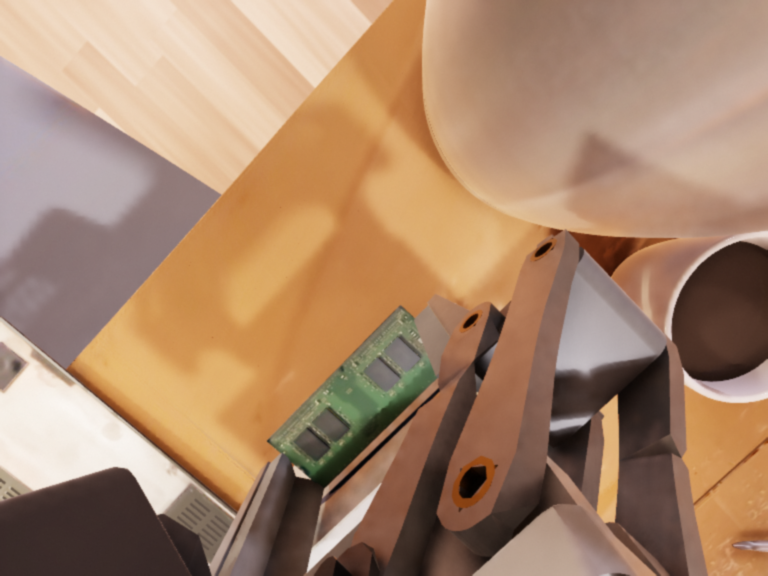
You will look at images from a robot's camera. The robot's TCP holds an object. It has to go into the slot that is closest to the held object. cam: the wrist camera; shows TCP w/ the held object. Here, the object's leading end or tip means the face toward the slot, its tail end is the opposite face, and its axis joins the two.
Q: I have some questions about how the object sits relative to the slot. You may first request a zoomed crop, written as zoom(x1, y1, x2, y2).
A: zoom(330, 280, 600, 550)
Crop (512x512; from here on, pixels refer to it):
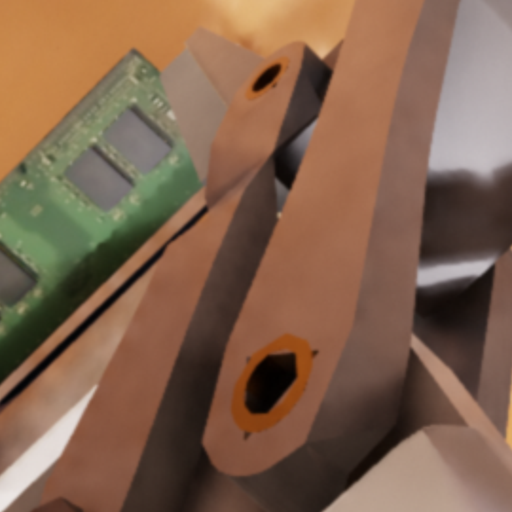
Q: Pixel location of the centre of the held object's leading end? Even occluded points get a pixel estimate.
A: (111, 275)
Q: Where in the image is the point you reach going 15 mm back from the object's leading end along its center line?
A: (55, 225)
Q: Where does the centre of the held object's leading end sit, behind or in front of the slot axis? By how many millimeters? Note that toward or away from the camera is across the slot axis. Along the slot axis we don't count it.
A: In front, 2.4 mm
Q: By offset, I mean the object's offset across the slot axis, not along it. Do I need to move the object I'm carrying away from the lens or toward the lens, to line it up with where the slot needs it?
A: I need to move it away from the lens.
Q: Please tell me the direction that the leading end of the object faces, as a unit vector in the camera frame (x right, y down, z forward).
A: [0.72, 0.69, 0.12]
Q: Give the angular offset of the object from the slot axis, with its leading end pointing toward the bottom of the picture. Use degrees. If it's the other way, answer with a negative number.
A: -1
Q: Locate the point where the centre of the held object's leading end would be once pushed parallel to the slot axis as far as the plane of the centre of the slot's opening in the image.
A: (128, 291)
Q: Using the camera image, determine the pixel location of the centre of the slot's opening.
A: (125, 287)
